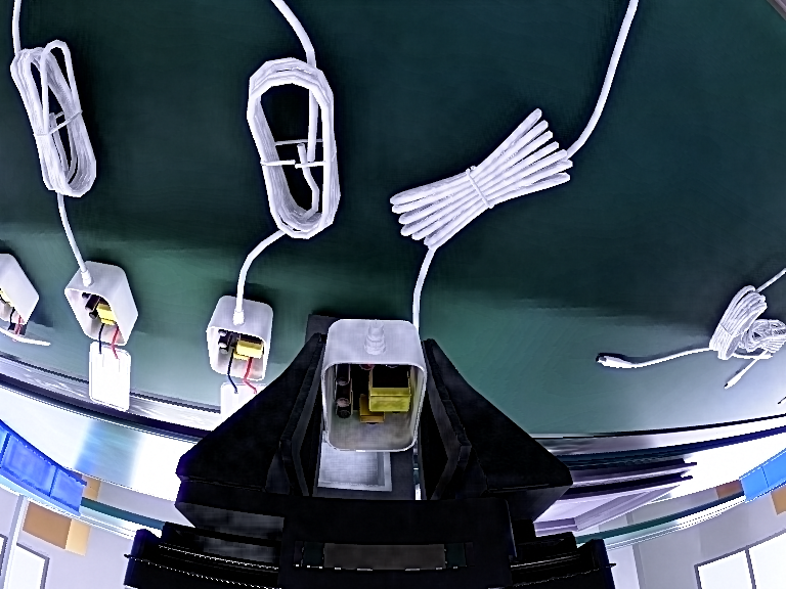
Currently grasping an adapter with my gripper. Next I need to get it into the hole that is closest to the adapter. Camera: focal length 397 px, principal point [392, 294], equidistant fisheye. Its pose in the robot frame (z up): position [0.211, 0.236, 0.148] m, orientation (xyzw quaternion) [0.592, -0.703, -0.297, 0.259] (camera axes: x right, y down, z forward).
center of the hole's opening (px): [346, 458]
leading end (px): [370, 428]
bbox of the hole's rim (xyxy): [306, 429, 384, 486]
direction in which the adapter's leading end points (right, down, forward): [-0.07, 0.84, 0.53]
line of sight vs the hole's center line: 20.8°
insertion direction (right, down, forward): [-0.22, 0.67, 0.70]
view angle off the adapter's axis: 38.2°
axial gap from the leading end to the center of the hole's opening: 26 mm
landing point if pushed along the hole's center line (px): [360, 449]
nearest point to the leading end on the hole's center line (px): [354, 437]
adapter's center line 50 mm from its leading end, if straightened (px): [398, 363]
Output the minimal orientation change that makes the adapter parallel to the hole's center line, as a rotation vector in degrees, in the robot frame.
[-5, -13, -8]
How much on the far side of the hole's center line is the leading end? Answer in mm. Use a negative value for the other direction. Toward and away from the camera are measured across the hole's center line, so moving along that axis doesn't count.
6
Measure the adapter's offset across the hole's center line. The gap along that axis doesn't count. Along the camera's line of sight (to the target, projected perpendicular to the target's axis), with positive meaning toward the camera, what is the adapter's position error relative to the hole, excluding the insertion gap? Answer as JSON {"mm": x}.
{"mm": -6}
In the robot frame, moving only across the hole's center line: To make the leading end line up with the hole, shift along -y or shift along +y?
+y
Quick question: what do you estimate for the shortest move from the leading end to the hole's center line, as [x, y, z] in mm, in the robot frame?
[2.3, 5.6, 4.7]
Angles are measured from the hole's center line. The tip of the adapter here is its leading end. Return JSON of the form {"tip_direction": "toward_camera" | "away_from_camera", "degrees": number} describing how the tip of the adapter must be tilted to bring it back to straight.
{"tip_direction": "away_from_camera", "degrees": 10.6}
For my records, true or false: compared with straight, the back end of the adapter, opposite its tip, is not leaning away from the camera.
False
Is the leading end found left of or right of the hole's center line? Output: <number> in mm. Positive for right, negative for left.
4
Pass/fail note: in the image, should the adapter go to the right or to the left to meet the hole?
To the left
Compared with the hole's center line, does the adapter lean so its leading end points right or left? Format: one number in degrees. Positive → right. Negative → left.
12.4
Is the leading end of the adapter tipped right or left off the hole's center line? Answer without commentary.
right
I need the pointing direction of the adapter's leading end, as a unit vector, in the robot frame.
[-0.94, 0.23, 0.24]
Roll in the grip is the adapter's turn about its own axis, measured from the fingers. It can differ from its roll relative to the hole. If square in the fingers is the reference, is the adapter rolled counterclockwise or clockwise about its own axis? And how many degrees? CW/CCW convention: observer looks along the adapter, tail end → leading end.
counterclockwise, 1.5°
